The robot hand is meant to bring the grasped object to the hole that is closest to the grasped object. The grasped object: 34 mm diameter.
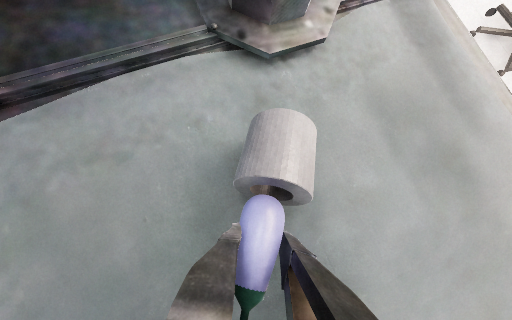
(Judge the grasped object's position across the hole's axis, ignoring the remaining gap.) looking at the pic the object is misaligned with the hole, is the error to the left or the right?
to the left

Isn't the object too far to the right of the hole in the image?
No
